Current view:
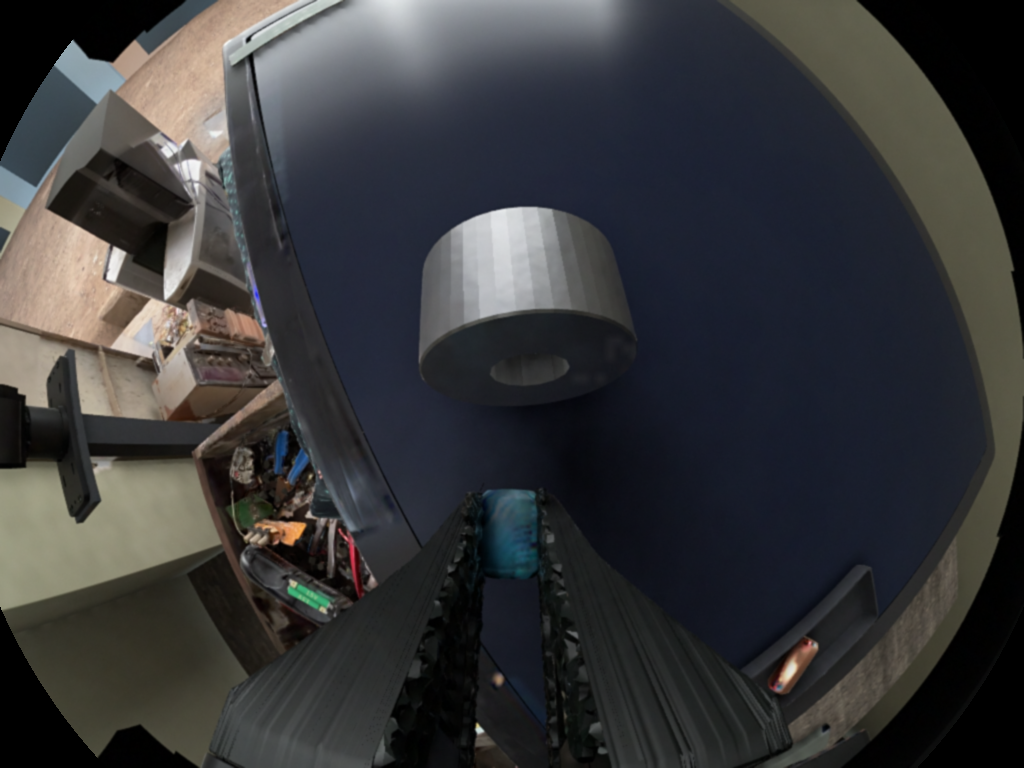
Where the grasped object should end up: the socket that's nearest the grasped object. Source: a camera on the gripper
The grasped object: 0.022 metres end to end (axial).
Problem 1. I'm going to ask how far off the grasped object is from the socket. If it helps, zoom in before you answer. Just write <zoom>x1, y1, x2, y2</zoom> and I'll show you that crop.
<zoom>370, 280, 670, 580</zoom>
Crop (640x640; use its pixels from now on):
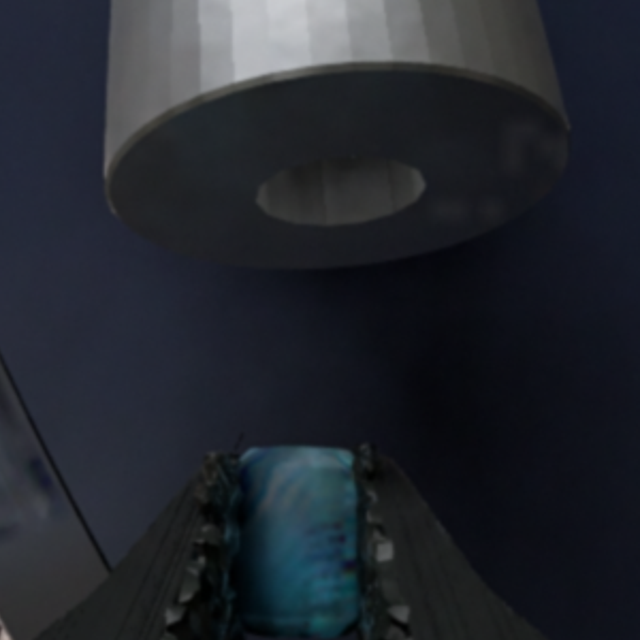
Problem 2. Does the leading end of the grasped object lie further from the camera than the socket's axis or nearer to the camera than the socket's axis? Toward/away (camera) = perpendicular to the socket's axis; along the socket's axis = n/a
Further
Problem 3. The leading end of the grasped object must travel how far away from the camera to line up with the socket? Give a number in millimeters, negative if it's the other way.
-7.2
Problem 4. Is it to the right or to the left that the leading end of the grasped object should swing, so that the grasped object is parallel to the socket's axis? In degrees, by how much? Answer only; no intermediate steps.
5.2° left
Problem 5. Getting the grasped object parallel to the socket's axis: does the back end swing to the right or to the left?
Right
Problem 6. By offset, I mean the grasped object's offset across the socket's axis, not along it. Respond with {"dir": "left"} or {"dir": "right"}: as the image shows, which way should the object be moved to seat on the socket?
{"dir": "right"}
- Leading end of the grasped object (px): [300, 452]
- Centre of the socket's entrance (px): [341, 194]
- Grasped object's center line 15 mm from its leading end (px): [298, 575]
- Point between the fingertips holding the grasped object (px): [300, 490]
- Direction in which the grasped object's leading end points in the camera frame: [0.01, -0.93, 0.37]
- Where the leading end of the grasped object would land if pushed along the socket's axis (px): [282, 221]
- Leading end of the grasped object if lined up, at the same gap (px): [365, 439]
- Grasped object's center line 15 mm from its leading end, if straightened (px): [309, 575]
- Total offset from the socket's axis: 10.5 mm
